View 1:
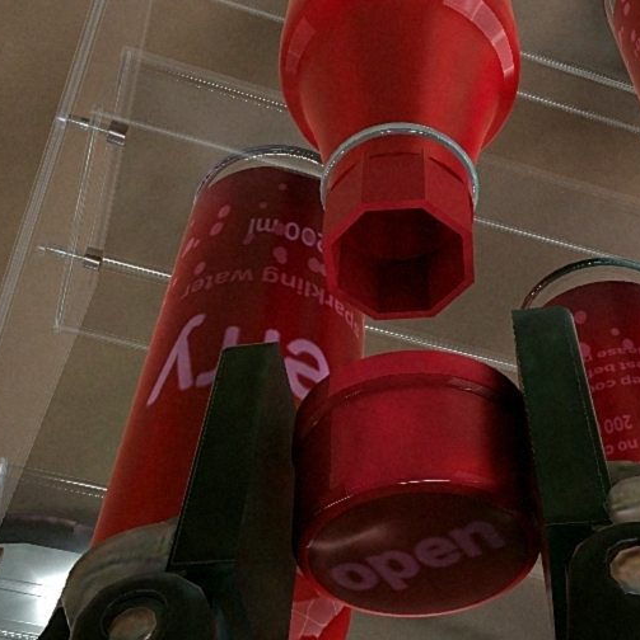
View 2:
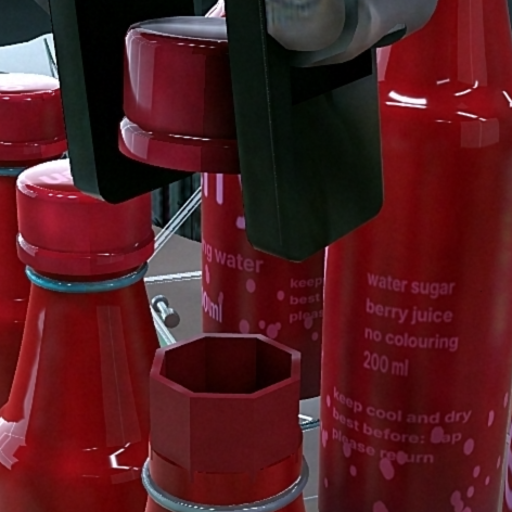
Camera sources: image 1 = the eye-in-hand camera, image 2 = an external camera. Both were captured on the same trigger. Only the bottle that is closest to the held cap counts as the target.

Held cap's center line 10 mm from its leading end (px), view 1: (416, 500)
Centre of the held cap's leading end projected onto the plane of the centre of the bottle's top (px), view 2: (221, 359)
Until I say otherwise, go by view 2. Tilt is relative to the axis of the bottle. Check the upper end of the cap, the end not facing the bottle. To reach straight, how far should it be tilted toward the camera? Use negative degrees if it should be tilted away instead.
4°
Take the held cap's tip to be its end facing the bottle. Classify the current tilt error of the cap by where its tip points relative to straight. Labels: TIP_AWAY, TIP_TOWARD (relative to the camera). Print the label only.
TIP_TOWARD
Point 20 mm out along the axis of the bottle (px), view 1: (398, 354)
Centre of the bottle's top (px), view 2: (226, 364)
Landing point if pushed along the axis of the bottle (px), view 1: (410, 264)
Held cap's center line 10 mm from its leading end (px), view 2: (224, 81)
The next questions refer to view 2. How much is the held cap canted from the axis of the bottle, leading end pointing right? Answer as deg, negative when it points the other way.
-2
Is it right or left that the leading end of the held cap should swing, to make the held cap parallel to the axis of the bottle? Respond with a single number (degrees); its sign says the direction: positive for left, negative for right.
-2
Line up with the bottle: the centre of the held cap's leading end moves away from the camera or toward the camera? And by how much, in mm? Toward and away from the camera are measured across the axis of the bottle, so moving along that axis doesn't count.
1.6 mm toward
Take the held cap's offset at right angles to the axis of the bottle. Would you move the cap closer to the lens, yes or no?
Yes
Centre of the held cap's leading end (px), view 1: (412, 431)
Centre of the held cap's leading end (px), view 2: (222, 150)
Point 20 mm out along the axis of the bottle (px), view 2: (227, 241)
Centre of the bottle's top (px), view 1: (398, 262)
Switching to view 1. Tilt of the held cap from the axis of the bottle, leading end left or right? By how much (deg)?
2° left
